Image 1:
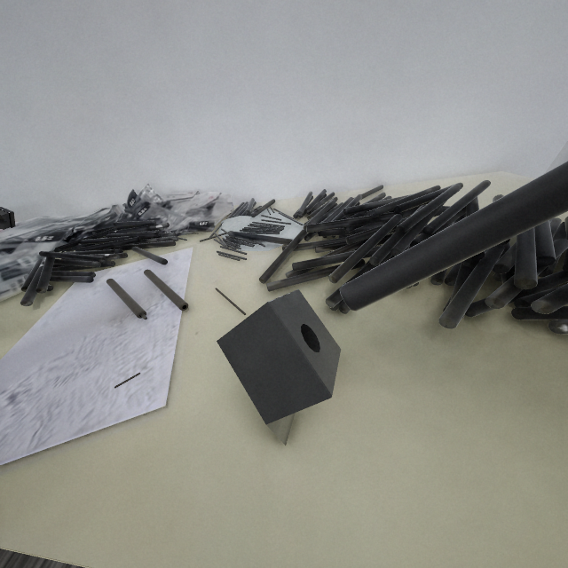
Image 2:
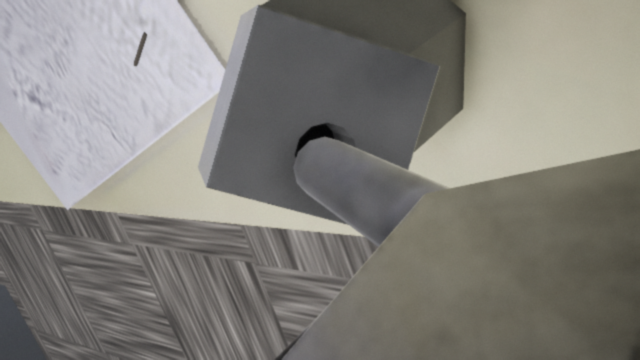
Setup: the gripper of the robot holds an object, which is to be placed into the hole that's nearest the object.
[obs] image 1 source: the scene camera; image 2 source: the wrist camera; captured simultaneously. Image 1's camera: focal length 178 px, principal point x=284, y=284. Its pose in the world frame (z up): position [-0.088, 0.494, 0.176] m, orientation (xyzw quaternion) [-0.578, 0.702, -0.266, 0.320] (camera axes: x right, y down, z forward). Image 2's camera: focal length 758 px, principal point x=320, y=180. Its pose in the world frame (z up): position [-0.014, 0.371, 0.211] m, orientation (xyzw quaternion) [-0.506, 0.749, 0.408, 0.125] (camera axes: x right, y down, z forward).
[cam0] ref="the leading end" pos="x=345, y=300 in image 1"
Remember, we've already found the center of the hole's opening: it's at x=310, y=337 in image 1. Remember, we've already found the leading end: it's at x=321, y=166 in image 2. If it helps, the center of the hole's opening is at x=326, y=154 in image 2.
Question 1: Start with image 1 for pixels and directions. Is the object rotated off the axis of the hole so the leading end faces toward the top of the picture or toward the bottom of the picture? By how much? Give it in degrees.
up, 4.9°
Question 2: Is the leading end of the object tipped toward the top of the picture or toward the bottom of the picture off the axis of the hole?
up
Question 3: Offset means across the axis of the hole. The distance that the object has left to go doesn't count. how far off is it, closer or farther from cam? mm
closer, 2.1 mm
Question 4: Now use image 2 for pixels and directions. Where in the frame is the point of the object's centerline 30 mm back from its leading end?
x=380, y=199
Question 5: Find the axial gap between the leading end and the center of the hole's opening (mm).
21.8 mm
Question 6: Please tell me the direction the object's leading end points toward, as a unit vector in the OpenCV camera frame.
[-0.28, -0.18, 0.94]
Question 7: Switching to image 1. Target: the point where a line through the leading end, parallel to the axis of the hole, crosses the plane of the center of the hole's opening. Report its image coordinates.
x=302, y=327
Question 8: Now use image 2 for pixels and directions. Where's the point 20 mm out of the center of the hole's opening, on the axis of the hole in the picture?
x=349, y=166
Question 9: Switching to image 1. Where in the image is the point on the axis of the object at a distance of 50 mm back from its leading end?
x=506, y=217
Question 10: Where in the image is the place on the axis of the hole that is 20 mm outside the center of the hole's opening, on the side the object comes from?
x=350, y=314
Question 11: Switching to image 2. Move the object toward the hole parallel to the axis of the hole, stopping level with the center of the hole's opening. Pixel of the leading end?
x=299, y=153
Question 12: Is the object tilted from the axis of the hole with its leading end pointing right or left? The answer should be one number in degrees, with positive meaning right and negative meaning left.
-4.4
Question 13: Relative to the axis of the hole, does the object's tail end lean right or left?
right
